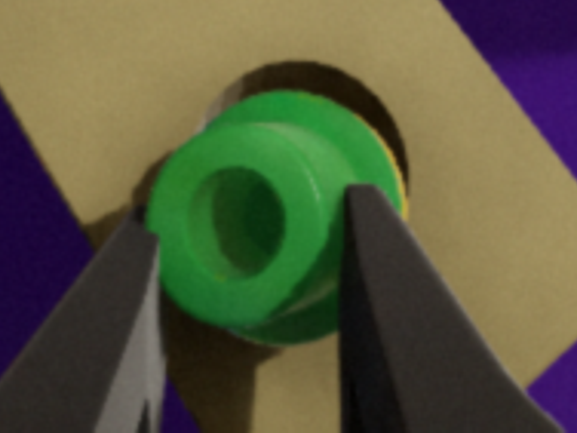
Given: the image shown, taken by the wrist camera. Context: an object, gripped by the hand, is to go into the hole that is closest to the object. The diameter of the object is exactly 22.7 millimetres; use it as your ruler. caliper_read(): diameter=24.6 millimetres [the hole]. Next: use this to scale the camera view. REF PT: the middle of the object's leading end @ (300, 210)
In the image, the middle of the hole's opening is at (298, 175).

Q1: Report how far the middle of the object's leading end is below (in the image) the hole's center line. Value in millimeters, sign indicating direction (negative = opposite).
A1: +4.0

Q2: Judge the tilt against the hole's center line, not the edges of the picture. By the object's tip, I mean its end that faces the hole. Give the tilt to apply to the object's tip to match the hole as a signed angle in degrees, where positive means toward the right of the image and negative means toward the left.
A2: -14.6°

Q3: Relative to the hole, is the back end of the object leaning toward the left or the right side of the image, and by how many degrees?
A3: Toward the left side, 14.6 degrees
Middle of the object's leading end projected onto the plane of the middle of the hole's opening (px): (296, 215)

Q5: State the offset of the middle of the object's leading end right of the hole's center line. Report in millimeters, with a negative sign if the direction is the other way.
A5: -0.1

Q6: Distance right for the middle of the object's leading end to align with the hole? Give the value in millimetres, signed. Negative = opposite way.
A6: +0.1

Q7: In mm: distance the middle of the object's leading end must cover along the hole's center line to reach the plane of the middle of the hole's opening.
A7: Hard to tell when looking along the axis: roughly 1 to 16 mm. A side view would settle it.
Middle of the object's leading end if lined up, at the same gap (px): (301, 169)
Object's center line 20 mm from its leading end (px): (262, 218)

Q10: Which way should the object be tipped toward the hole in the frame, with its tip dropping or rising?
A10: dropping

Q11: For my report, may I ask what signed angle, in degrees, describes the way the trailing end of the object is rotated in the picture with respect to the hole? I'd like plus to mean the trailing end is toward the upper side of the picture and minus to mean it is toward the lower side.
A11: -7.4°
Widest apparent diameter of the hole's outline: 241 px
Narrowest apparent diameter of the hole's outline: 223 px
